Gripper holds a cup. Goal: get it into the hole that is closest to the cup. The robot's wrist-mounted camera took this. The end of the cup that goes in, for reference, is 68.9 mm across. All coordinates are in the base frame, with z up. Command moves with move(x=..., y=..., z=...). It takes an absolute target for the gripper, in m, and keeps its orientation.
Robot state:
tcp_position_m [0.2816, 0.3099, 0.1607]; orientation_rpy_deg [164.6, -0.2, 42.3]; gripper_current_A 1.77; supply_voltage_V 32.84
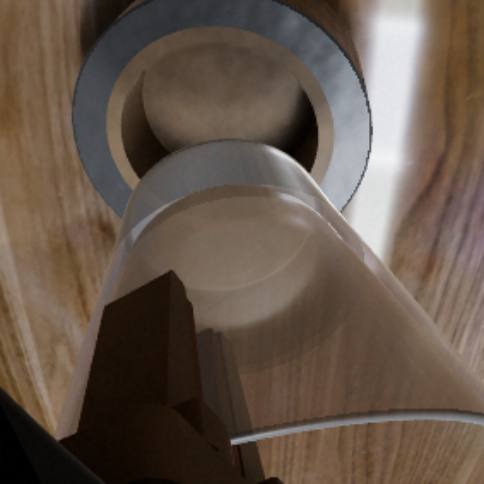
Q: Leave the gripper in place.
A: move(x=0.2816, y=0.3099, z=0.1607)
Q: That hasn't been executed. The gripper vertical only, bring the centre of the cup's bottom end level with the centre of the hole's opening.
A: move(x=0.2816, y=0.3099, z=0.1207)
